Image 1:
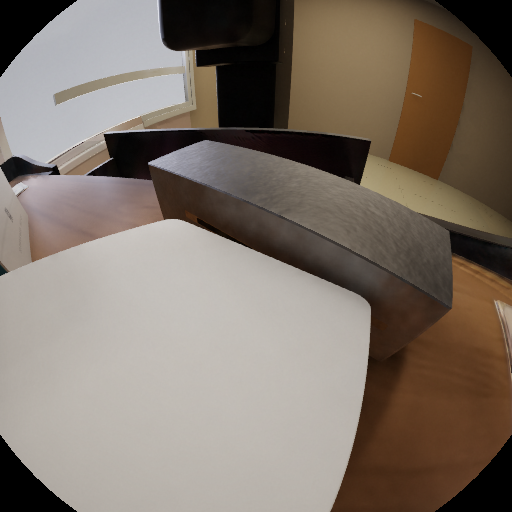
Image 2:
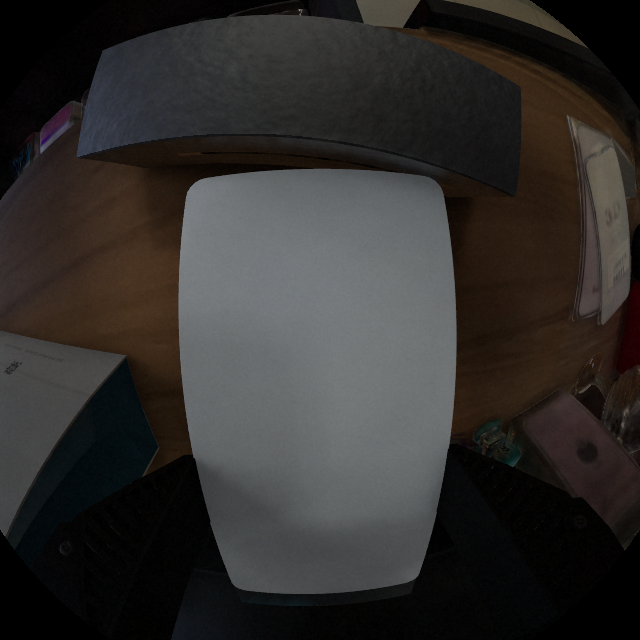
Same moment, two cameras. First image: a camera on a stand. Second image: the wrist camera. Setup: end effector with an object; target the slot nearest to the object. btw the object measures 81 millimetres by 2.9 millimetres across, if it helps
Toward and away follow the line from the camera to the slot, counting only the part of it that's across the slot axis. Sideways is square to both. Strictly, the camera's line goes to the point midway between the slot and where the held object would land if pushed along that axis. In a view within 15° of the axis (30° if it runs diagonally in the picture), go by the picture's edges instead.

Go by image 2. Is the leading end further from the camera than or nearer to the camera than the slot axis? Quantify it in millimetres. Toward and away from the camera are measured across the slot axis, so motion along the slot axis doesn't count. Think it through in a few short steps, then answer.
Image 2: leading end at (315, 170), slot at (318, 158)
Image 1: leading end at (256, 254), slot at (266, 259)
Let g be the gap along the axis, d the offset away from image 2's camera, and s the offset to the right in image 2
s ≈ -0.3 mm
In image 2 it looks 4.1 mm out along the axis: 0.98 g + 0.21 d = 4.1
In image 1 it looks -3.7 mm across the axis (down is positive): 0.46 d + 0.89 s = -3.7
Solving: g = 5.8 mm, d = -7.5 mm
Answer: Nearer, 7.5 mm
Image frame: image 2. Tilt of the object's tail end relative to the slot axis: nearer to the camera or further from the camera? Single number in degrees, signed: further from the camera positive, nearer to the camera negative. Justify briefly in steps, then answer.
If it were straight, the object would be seen about 80° from end-on
It's seen about 57° from end-on
Its tail end leans 80 - 57 = 23° nearer to the camera, so its leading end points further from the camera
Answer: -23
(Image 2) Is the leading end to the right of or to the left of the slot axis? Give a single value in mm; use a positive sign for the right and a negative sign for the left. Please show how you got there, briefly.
Leading end at (315, 170), slot at (318, 158)
Gap along the axis ≈ 5.8 mm
Pushed straight in, it lands at (318, 153)
Its miss has a component of 1.1 px to the left
Scale that way ≈ 3.17 px/mm
Offset = 1.1 / 3.17 = 0.3 mm
Answer: -0.3
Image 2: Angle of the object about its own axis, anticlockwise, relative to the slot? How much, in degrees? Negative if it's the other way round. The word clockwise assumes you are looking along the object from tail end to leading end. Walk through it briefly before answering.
Across its leading end, its midline runs from (198, 181) to (431, 178)
Matched to the slot, that would run from (197, 179) to (429, 180)
So it's rolled about 2° anticlockwise
Answer: 2
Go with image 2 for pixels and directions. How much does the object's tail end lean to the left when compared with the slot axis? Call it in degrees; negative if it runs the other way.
-7
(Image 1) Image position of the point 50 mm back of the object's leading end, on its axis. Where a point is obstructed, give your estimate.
(127, 339)
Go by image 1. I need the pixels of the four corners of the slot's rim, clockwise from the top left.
(196, 217), (365, 313), (361, 318), (197, 222)
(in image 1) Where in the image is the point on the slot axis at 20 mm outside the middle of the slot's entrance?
(231, 294)
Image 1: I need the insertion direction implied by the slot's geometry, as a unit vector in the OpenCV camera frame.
[0.62, -0.57, 0.54]
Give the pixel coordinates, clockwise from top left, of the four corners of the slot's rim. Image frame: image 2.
(199, 152), (434, 181), (430, 182), (202, 154)
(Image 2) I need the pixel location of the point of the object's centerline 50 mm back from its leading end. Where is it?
(319, 338)
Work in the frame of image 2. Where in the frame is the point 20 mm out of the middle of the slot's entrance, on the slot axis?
(311, 215)
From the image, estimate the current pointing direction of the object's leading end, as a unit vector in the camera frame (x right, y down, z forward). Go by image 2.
[-0.03, -1.00, 0.00]
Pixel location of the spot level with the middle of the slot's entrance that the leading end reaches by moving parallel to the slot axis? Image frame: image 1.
(266, 245)
